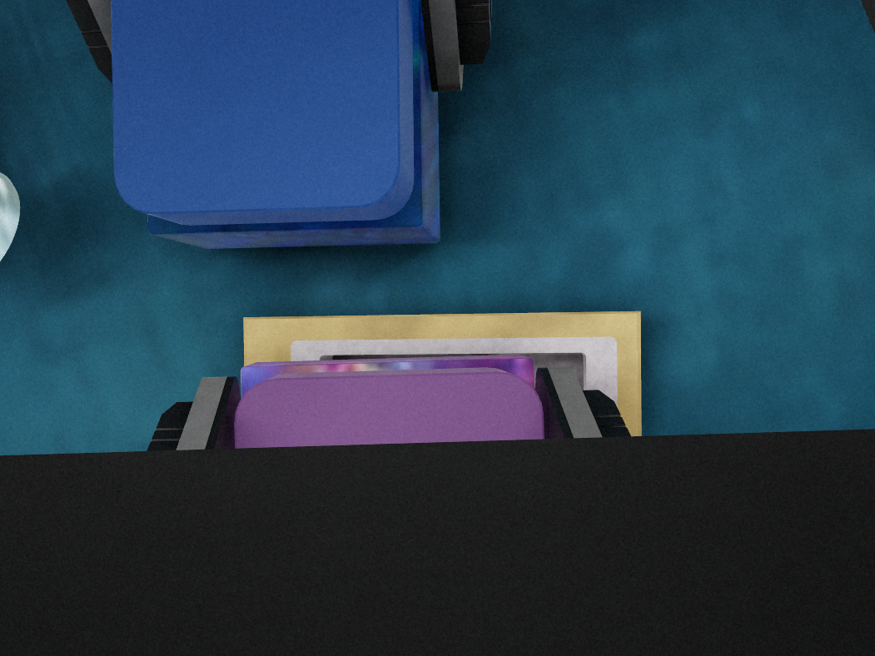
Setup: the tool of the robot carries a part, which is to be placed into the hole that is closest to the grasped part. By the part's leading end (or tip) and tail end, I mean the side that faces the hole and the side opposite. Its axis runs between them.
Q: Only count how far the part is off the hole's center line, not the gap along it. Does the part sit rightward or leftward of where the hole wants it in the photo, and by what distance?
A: Leftward, 13.5 mm
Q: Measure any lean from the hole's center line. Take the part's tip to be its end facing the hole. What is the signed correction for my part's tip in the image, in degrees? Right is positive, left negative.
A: 9°
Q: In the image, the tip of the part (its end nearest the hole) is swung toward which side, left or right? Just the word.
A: left
